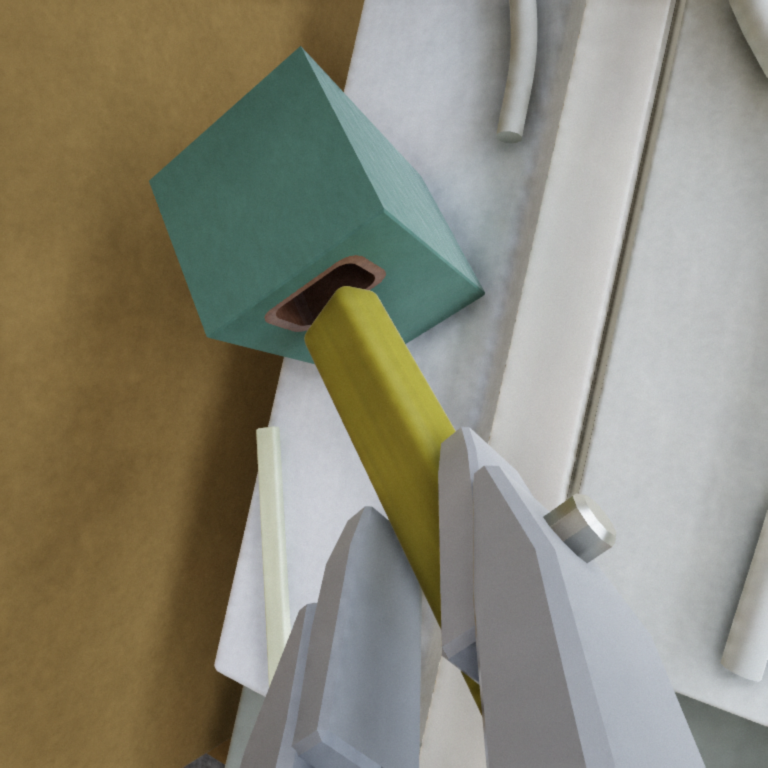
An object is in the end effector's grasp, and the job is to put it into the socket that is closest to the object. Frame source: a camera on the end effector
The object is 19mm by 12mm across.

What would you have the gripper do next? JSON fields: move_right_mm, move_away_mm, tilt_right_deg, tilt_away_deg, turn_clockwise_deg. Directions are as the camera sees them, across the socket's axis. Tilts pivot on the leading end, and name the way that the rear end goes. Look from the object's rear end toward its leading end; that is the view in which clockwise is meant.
{"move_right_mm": -0.8, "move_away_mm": 0.2, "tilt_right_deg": -3, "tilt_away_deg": 11, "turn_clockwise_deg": 19}

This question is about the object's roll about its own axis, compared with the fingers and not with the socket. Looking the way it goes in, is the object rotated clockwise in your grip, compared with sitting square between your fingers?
No

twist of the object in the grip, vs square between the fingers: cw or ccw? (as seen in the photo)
ccw
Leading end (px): [336, 311]
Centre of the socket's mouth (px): [326, 296]
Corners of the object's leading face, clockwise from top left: [338, 279], [375, 287], [335, 340], [298, 335]
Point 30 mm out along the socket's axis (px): [376, 408]
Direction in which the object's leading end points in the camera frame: [-0.41, -0.78, 0.48]
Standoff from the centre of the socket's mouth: 5 mm
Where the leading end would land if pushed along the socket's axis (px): [329, 294]
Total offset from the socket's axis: 1 mm
